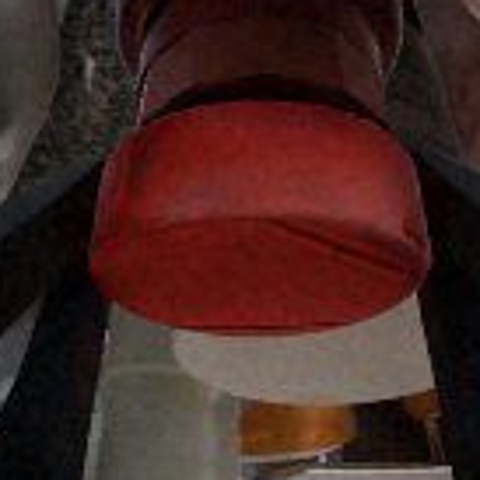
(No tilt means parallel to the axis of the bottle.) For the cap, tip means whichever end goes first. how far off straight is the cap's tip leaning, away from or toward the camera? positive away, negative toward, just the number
-5°
